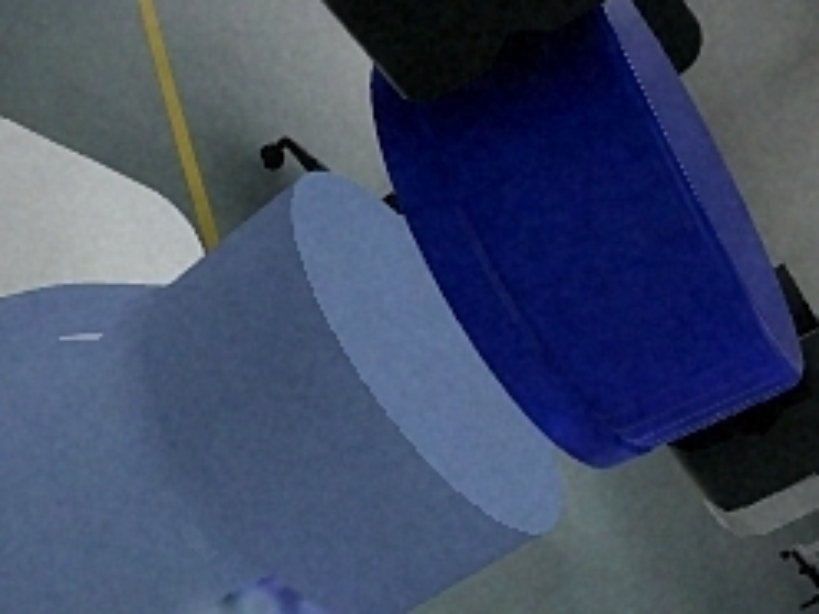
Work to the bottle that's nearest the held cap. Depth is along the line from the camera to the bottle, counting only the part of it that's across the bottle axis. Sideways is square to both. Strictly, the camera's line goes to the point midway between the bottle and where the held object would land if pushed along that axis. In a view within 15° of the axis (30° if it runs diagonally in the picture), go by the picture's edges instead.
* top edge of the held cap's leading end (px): (397, 43)
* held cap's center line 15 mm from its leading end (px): (671, 168)
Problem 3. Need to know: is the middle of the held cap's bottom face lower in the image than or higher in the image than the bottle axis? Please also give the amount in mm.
higher, 3 mm
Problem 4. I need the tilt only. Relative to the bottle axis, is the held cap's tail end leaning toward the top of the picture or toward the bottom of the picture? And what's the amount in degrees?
down, 7°
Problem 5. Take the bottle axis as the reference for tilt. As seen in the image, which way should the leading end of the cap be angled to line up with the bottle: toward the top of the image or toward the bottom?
bottom
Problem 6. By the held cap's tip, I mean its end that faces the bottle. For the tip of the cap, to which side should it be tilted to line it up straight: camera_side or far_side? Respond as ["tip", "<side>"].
["tip", "camera_side"]
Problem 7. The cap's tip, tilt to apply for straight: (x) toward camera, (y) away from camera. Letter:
x
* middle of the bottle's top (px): (439, 343)
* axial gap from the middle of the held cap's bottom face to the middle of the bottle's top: 8 mm
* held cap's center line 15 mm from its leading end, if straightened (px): (661, 149)
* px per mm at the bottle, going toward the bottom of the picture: 12.3
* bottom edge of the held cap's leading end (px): (622, 455)
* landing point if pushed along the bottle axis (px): (436, 301)
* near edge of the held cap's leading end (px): (436, 291)
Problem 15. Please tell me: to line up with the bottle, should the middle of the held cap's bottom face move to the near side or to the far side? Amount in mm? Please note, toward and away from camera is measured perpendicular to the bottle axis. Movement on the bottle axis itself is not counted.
near side, 6 mm
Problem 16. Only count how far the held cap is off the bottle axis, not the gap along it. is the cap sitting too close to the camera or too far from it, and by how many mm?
too far from the camera, 6 mm
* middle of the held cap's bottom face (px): (512, 248)
